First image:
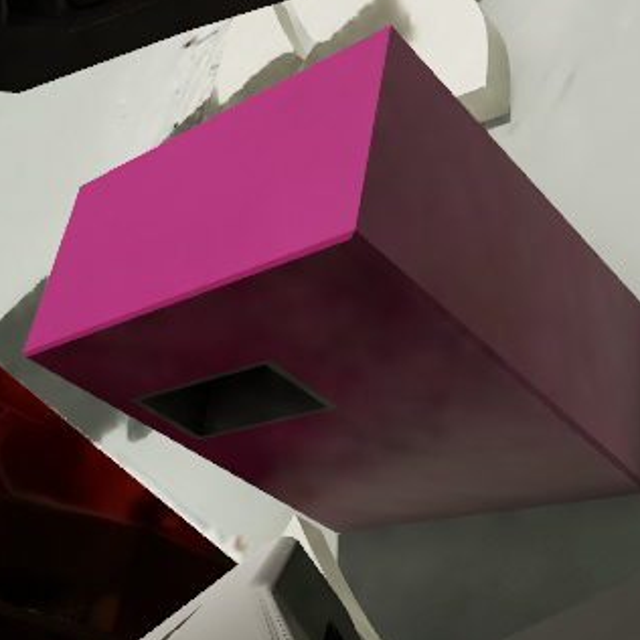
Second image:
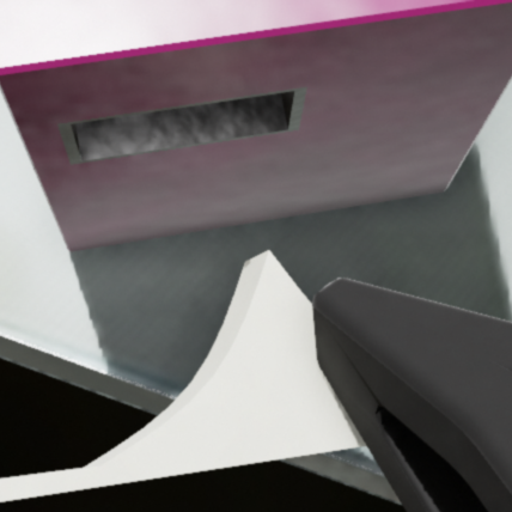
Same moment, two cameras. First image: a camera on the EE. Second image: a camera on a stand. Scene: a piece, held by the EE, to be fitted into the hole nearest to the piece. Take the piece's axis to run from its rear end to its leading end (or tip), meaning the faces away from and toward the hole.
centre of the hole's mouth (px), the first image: (230, 403)
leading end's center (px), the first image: (309, 522)
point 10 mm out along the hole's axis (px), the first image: (215, 467)
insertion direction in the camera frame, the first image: [0.16, -0.86, 0.48]
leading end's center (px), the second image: (257, 255)
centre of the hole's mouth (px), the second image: (184, 127)
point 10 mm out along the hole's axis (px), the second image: (199, 206)
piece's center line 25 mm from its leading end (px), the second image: (284, 449)
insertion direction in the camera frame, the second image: [-0.19, -0.97, 0.16]
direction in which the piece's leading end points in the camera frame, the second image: [-0.14, -0.99, 0.05]
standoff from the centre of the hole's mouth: 13.7 mm
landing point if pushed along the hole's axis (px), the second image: (238, 154)
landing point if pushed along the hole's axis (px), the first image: (324, 433)

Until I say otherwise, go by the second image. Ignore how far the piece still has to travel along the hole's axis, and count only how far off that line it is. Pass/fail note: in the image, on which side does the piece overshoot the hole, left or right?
Right

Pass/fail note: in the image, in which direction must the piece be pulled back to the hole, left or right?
Left

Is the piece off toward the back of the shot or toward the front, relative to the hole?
Toward the back

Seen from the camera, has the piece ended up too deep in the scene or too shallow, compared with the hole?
Too deep

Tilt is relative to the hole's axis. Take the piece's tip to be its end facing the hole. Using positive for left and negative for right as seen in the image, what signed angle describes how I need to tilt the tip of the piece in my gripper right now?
3°

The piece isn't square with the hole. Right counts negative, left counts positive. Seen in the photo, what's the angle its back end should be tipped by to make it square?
-3°

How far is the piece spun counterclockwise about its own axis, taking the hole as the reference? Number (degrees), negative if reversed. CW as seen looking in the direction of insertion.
-17

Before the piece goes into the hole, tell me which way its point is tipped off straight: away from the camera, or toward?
Toward

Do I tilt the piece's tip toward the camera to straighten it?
No.
